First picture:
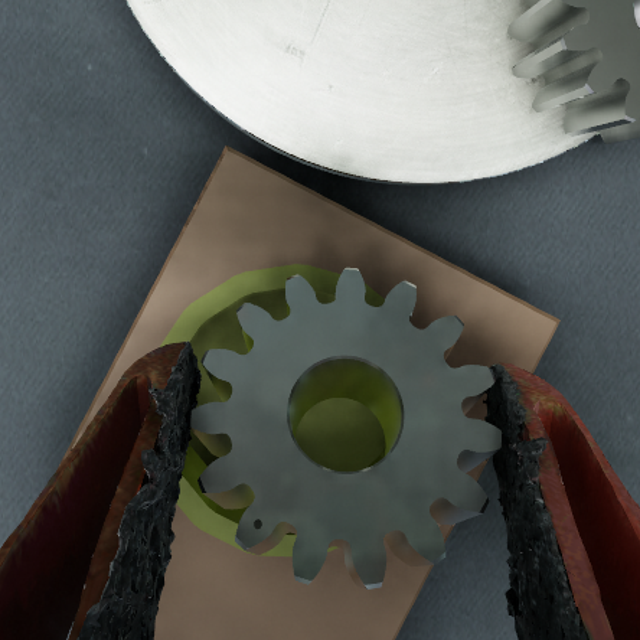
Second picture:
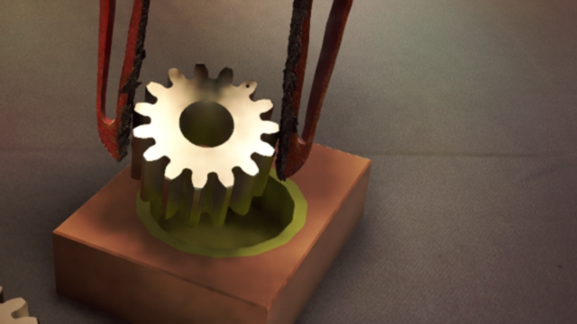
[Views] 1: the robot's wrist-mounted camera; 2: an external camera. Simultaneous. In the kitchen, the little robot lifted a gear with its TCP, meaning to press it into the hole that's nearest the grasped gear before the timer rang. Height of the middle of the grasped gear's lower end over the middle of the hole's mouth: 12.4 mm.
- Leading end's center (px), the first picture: (340, 443)
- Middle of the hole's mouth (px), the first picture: (291, 412)
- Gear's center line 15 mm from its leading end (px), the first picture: (342, 426)
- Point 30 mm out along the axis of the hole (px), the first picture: (298, 472)
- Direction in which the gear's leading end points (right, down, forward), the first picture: [0.02, 0.44, 0.90]
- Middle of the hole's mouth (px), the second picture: (222, 203)
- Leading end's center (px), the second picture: (199, 166)
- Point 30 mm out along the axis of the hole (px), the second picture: (227, 121)
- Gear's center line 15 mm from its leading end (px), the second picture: (203, 141)
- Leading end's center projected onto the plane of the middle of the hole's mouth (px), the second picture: (198, 199)
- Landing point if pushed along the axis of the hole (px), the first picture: (333, 421)
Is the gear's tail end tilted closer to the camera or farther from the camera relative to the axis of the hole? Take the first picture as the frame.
Closer
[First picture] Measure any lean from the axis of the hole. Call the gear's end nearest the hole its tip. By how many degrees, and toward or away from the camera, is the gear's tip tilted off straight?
28 degrees, away from the camera.
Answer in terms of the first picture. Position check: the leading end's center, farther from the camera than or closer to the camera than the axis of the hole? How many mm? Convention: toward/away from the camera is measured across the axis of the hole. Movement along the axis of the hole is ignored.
3.3 mm farther
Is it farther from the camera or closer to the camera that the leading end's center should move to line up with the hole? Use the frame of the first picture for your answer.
Closer
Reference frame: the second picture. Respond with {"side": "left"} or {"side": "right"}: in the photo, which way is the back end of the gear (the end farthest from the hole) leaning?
{"side": "right"}
